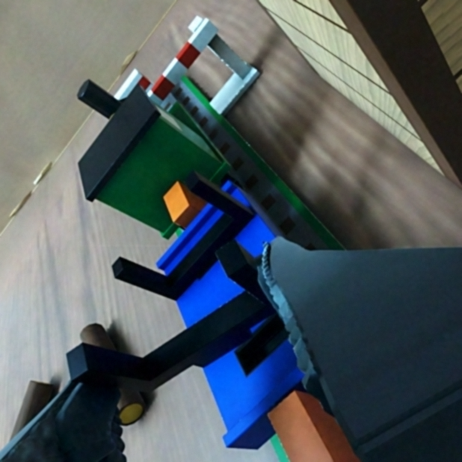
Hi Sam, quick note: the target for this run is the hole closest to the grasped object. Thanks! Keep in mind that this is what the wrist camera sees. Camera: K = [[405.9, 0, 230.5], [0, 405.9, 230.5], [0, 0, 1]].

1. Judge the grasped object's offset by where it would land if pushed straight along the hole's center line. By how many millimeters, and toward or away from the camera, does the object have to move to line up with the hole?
0.7 mm toward the camera.
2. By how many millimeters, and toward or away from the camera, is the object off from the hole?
0.7 mm away from the camera.
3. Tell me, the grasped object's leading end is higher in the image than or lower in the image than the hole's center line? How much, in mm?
3.7 mm lower
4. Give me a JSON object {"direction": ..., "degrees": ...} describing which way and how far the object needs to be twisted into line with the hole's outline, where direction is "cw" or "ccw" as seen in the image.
{"direction": "ccw", "degrees": 7}
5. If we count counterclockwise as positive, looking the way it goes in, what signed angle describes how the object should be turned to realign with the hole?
7°
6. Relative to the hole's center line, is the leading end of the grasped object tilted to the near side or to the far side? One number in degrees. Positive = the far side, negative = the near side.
16
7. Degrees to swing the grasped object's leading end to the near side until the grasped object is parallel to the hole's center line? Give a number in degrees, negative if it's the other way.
16
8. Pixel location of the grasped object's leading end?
(226, 343)
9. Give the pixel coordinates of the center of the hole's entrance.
(261, 343)
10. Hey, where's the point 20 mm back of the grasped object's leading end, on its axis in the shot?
(196, 330)
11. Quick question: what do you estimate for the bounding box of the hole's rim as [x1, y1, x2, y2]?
[236, 312, 289, 373]
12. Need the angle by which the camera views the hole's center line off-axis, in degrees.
39
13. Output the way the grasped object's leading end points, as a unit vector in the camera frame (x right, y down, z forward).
[0.42, 0.41, 0.81]
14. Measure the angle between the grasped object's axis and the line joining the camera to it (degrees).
28
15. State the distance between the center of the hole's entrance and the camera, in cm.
15.1 cm
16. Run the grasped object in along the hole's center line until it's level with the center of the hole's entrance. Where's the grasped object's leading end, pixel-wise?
(257, 352)
